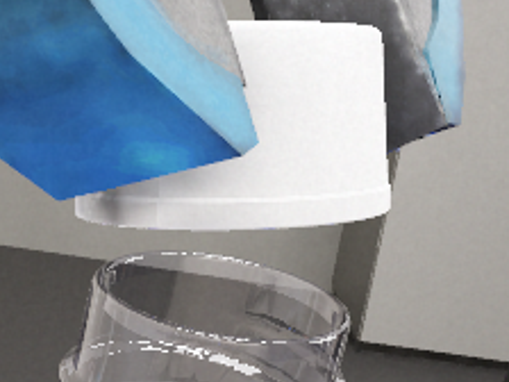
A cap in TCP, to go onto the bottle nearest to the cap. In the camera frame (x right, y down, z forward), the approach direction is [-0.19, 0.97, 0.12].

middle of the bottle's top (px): x=224, y=290
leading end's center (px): x=234, y=209
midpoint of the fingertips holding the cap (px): x=287, y=176
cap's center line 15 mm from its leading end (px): x=233, y=94
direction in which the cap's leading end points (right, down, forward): [0.01, 1.00, -0.01]
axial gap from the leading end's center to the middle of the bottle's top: 0.0100 m
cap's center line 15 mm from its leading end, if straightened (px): x=255, y=97
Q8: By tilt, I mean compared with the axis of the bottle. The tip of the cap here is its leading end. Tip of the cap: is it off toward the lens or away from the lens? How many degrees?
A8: Toward the lens, 8°
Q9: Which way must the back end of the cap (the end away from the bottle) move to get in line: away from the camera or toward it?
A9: Toward it
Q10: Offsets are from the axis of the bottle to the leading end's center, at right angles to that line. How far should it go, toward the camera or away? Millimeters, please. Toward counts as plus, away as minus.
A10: +2.7 mm
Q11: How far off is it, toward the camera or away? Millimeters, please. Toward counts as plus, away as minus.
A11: -2.7 mm
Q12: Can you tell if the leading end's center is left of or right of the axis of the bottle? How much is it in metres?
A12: 0.0008 m left
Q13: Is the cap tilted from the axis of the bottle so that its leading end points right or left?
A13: right
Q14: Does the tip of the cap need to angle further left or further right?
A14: Further left
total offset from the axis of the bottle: 0.0028 m
